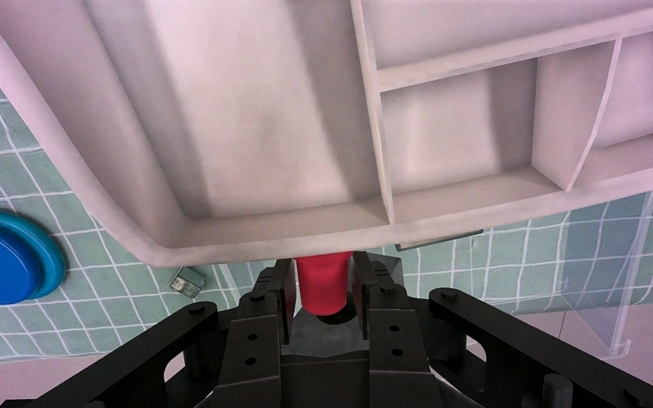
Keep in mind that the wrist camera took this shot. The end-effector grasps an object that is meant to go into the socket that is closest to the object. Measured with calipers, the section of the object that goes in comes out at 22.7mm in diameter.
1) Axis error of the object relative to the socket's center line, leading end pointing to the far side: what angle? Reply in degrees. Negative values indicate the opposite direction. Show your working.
Leading end at (323, 305)
20 mm back along its center line: (322, 265)
If it were straight, that would be at (315, 271)
The difference has a component of 6.4 px to the far side
At about 1.37 px/mm, that's 6.4 / 1.37 = 4.7 mm
Its back end leans asin(4.7 / 20) = 14° that way, so its leading end points to the near side
So: -14
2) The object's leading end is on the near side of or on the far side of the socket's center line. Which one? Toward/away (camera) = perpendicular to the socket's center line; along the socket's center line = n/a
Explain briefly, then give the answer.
Leading end at (323, 305), socket at (337, 306)
Gap along the axis ≈ 15.2 mm
Pushed straight in, it lands at (330, 329)
Its miss has a component of 19.9 px to the near side
Scale that way ≈ 1.49 px/mm
Offset = 19.9 / 1.49 = 13.4 mm
So: Near side
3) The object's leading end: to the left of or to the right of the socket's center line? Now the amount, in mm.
6.4 mm left
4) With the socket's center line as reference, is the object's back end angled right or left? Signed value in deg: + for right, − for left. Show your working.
Leading end at (323, 305)
20 mm back along its center line: (322, 265)
If it were straight, that would be at (315, 271)
The difference has a component of 8.7 px right
At about 2.27 px/mm, that's 8.7 / 2.27 = 3.8 mm
Its back end leans asin(3.8 / 20) = 11° that way, so its leading end points left
So: 11
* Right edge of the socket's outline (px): (359, 300)
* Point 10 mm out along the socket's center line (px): (334, 291)
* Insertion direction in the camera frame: [0.19, 0.88, 0.44]
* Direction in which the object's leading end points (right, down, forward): [0.03, 0.98, 0.21]
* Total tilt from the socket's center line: 17°
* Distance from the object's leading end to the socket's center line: 14.8 mm
